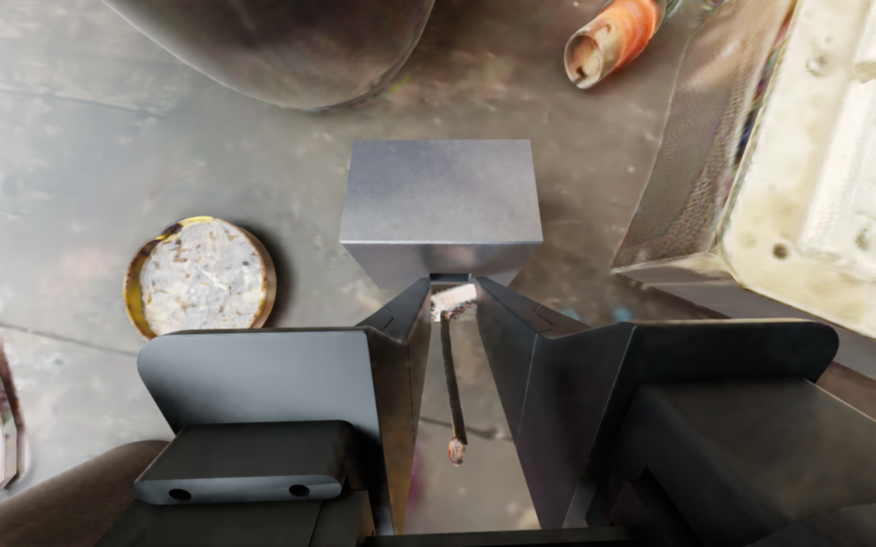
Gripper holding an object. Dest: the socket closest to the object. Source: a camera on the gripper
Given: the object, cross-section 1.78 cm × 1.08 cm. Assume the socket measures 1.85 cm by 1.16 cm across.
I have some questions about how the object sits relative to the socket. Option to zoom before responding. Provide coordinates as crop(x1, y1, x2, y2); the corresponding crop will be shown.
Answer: crop(270, 200, 590, 520)
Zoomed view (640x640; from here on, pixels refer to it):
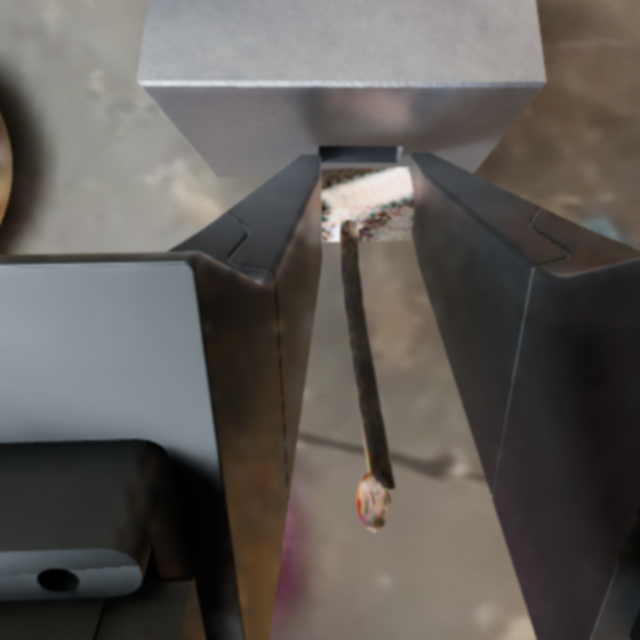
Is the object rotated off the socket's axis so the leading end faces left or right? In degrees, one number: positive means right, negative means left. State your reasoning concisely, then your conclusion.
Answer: Leading end at (365, 185)
50 mm back along its center line: (372, 458)
If it were straight, that would be at (367, 464)
The difference has a component of 3.6 px right
At about 6.46 px/mm, that's 3.6 / 6.46 = 0.6 mm
Its back end leans asin(0.6 / 50) = 1° that way, so its leading end points left
=> -1
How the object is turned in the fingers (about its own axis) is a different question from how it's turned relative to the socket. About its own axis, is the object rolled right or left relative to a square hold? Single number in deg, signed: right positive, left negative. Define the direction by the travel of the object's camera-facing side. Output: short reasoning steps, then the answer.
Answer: Across its leading end, its midline runs from (322, 186) to (409, 184)
Square in the fingers, that would run from (322, 184) to (409, 186)
So it's rolled about 3° left
=> -3
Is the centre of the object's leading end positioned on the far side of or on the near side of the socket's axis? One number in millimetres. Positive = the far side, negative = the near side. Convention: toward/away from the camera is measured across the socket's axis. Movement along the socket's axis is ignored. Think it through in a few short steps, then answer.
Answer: Leading end at (365, 185), socket at (358, 154)
Gap along the axis ≈ 8.7 mm
Pushed straight in, it lands at (365, 145)
Its miss has a component of 9.6 px to the near side
Scale that way ≈ 1.5 px/mm
Offset = 9.6 / 1.5 = 6.4 mm
=> -6.4
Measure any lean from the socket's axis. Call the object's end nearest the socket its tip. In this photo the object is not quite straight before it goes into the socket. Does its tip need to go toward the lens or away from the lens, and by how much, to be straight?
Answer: Toward the lens, 26°
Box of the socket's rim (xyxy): [315, 145, 403, 163]
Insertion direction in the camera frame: [0.01, -0.94, 0.33]
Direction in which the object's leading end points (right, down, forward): [0.02, -0.70, 0.72]
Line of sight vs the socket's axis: 72°
